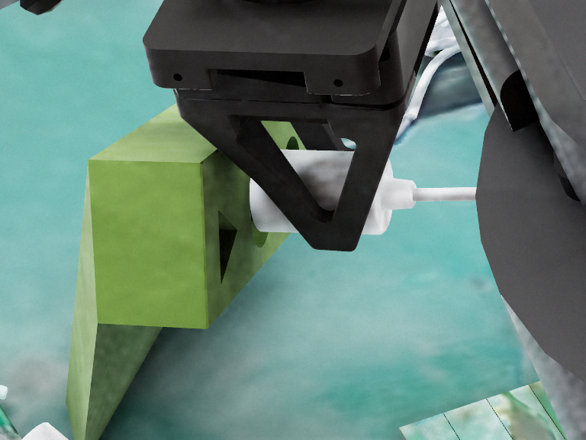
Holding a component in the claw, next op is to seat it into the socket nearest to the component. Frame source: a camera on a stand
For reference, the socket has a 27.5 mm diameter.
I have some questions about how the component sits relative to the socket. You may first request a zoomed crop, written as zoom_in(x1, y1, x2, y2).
zoom_in(190, 0, 510, 320)
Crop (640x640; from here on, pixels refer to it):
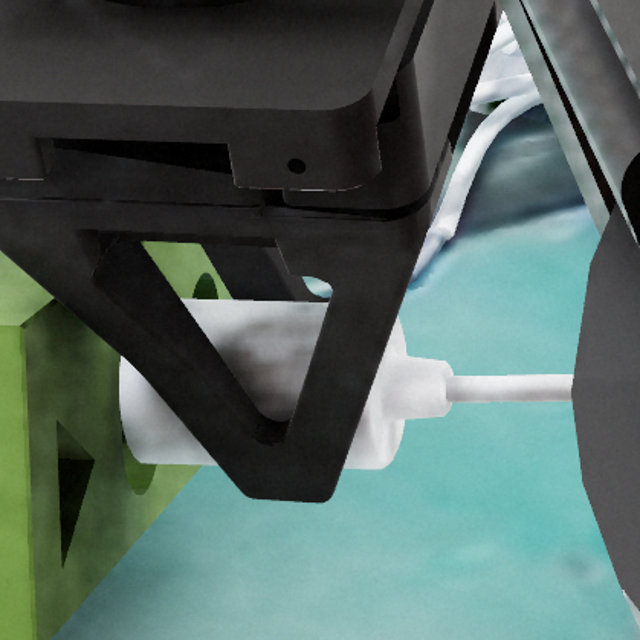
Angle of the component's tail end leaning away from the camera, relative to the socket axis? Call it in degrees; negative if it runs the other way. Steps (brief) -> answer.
If it were straight, the component would be seen about 76° from end-on
It's seen about 71° from end-on
Its tail end leans 76 - 71 = 5° towards the camera, so its leading end points away from the camera
=> -5
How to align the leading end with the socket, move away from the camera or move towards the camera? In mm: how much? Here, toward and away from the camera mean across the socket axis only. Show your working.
Leading end at [145, 380], socket at [142, 411]
Gap along the axis ≈ 2.1 mm
Pushed straight in, it lands at [133, 380]
Its miss has a component of 10.5 px towards the camera
Scale that way ≈ 1.52 px/mm
Offset = 10.5 / 1.52 = 6.9 mm
=> Away, 6.9 mm
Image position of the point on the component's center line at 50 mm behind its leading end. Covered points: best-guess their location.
[446, 388]
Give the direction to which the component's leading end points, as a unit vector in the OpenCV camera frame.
[-0.95, -0.03, 0.30]
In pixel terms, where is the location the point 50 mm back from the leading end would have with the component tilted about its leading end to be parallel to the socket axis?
[450, 390]
